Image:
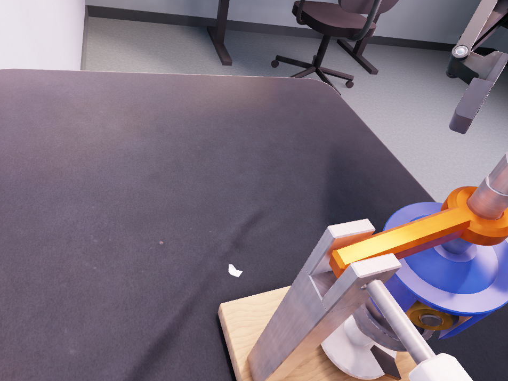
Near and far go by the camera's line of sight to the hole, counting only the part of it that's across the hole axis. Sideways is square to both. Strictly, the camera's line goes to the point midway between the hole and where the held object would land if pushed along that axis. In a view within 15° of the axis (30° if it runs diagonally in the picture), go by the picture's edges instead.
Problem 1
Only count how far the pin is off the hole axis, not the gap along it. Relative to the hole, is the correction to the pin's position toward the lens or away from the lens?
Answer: Away from the lens
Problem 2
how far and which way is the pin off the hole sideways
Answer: 1.3 mm right
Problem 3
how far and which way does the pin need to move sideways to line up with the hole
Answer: 1.3 mm left
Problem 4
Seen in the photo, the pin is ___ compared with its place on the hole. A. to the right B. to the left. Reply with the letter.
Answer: A
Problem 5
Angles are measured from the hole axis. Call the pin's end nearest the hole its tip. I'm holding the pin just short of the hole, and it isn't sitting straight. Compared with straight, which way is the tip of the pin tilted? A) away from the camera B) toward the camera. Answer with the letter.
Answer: A
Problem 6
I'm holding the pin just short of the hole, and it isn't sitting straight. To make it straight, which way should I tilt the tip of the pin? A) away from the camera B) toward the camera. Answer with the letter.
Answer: B
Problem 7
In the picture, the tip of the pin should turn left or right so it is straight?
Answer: right
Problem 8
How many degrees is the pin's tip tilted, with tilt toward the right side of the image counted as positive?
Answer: -3°
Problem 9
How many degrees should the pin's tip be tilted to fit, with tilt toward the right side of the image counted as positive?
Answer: 3°
